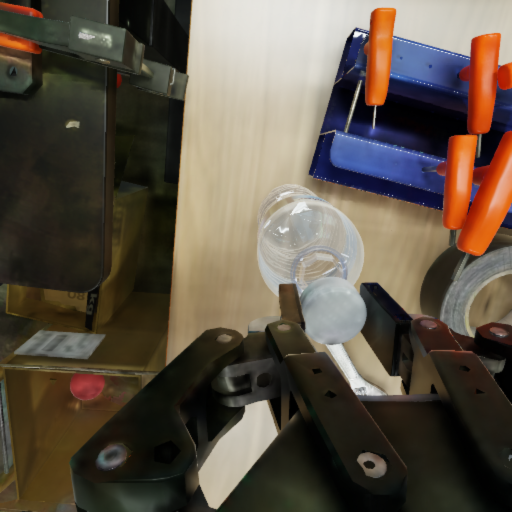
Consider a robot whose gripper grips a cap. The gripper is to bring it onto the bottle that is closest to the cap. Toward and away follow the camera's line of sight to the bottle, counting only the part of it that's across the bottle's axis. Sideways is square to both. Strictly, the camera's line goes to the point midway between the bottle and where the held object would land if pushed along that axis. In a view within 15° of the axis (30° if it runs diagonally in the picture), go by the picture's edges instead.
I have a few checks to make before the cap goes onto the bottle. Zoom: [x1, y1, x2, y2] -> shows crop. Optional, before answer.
[280, 230, 400, 350]
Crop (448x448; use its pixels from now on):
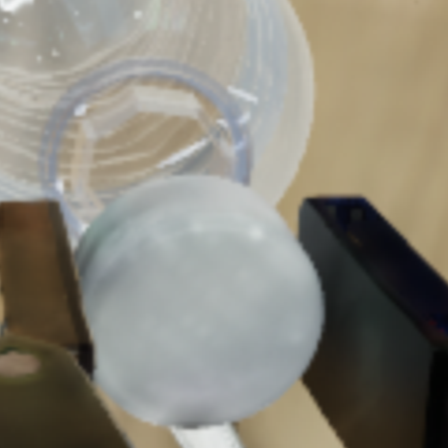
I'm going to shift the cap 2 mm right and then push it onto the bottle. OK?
No. Swing the cap's rear end 8 degrees toward the camera, pivoting on its leading end. Then make that move, and guide it straight on.
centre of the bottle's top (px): (155, 178)
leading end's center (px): (181, 280)
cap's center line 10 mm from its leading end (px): (200, 328)
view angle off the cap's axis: 33 degrees
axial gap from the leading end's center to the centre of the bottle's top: 29 mm
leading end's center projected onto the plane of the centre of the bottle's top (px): (146, 195)
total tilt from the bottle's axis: 8 degrees
